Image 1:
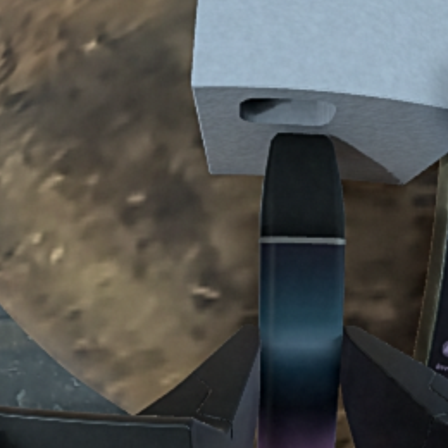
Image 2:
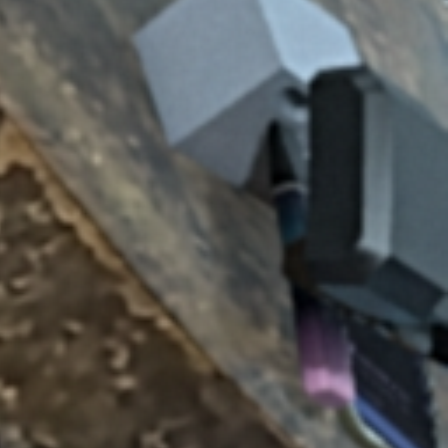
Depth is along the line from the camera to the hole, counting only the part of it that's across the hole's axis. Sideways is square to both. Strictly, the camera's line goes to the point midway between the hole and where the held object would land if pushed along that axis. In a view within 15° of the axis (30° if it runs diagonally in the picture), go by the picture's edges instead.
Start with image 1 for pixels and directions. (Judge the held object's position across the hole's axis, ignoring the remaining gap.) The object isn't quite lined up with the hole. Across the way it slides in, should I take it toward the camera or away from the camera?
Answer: toward

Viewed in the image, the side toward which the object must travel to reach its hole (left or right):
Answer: Left

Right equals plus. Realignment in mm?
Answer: -3 mm

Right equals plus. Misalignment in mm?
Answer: 3 mm

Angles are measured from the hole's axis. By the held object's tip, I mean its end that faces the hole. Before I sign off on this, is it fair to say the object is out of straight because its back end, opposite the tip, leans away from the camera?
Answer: Yes

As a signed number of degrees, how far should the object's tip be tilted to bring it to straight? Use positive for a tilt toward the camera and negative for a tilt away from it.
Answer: -7°

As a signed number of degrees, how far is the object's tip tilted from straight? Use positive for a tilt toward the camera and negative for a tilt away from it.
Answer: +7°
